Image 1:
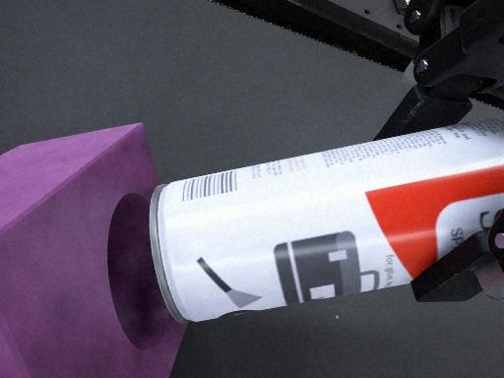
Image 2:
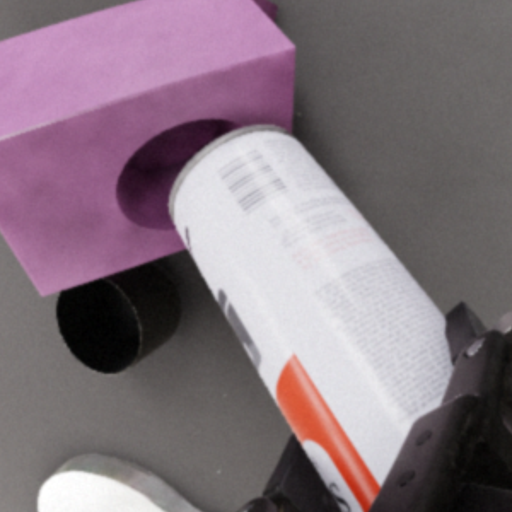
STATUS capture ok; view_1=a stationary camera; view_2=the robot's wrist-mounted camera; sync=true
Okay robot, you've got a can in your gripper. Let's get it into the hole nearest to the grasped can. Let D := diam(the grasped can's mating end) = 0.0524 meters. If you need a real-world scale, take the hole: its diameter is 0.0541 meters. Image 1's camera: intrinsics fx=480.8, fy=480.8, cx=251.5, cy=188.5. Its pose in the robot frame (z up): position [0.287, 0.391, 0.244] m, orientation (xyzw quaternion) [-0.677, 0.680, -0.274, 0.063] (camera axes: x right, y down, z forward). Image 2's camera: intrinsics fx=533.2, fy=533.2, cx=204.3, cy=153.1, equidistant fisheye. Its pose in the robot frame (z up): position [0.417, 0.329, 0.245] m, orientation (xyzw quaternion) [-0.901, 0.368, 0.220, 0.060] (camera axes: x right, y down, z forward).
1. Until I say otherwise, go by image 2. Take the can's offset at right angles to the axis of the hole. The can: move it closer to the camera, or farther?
Closer
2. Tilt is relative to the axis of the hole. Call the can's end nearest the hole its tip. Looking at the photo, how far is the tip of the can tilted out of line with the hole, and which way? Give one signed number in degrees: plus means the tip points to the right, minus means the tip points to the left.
-5°
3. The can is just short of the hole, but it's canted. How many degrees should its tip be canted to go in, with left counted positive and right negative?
-5°
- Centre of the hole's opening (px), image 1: x=143, y=269
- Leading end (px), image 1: x=172, y=253
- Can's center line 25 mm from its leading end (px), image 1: x=237, y=240
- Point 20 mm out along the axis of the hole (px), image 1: x=199, y=261
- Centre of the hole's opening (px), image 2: x=190, y=179
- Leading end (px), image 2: x=236, y=182
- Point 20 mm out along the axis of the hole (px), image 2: x=210, y=221
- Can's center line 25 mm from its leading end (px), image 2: x=271, y=233
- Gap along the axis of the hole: 6.1 mm
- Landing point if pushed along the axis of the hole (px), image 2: x=229, y=171
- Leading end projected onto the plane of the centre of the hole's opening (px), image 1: x=157, y=255
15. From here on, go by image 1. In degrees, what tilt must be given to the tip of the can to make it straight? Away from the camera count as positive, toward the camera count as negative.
+4°
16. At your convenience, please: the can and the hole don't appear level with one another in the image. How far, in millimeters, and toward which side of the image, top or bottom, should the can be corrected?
Toward the bottom, 4.3 mm
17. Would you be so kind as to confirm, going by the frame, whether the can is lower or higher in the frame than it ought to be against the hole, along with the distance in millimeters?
Higher, 4.3 mm
